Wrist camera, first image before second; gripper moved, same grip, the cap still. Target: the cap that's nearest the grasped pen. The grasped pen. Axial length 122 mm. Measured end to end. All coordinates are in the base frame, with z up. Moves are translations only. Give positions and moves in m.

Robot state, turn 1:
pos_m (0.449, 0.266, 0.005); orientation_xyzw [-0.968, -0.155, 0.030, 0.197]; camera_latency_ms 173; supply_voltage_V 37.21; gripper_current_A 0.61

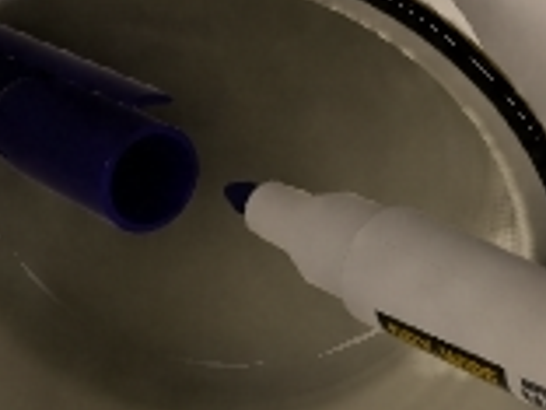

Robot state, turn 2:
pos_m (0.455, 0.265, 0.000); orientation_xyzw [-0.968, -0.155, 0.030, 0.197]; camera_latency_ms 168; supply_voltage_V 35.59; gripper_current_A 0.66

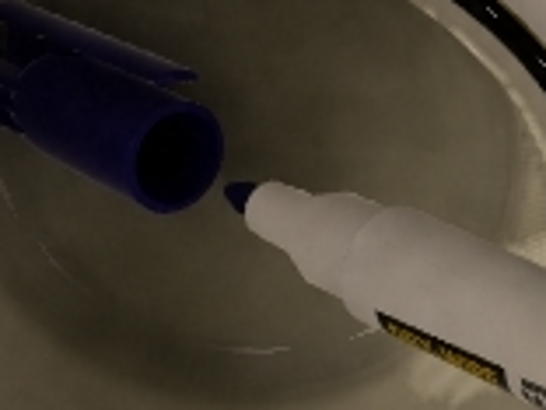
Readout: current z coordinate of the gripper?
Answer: 0.000

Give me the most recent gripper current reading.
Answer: 0.66 A
